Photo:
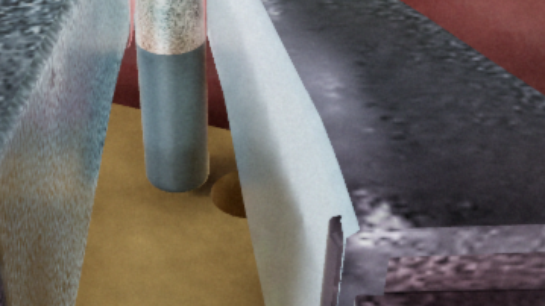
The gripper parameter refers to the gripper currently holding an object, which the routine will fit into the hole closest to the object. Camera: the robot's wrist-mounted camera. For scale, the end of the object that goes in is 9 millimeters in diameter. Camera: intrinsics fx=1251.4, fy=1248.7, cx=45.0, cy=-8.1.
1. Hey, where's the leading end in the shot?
[177, 176]
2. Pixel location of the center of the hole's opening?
[251, 193]
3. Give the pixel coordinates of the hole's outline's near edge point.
[254, 218]
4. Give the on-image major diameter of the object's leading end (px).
63 px
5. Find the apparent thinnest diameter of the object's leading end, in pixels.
38 px
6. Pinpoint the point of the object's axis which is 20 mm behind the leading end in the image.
[171, 52]
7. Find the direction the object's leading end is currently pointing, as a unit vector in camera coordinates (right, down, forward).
[0.09, 0.88, 0.47]
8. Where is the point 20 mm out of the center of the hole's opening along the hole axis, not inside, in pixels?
[246, 68]
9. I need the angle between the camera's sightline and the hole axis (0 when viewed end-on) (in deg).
53°
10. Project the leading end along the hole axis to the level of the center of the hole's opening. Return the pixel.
[178, 189]
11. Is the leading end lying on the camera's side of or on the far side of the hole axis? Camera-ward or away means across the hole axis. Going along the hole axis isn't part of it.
far side
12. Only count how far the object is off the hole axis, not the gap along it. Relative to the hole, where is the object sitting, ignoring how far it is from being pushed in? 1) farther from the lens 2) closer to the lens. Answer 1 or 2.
1
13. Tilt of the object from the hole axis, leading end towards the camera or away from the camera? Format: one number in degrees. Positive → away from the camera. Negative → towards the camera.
0
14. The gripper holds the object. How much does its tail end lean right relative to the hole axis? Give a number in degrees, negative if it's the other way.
1
